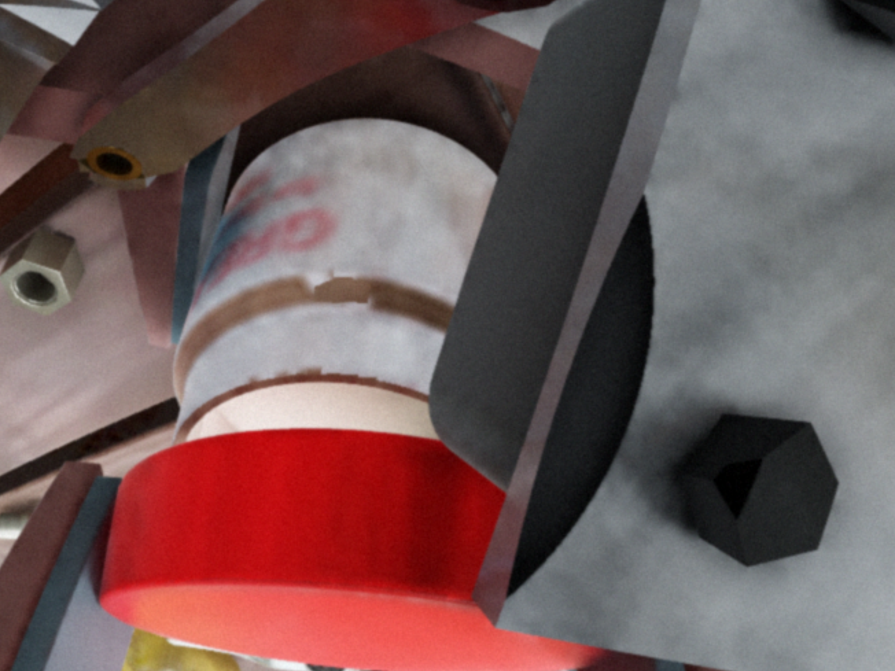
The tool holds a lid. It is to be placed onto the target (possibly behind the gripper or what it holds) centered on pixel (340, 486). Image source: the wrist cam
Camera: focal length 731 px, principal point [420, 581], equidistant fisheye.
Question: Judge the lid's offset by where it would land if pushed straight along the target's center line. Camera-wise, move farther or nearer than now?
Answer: Farther

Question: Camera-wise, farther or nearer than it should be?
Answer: Nearer

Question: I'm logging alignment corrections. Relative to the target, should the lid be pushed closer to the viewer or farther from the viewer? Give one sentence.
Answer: It should be pushed farther from the viewer.

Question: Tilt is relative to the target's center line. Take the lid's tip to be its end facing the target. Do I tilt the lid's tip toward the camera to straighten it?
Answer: No.

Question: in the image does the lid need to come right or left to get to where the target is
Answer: left

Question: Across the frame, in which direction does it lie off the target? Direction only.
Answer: right

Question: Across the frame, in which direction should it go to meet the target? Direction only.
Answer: left
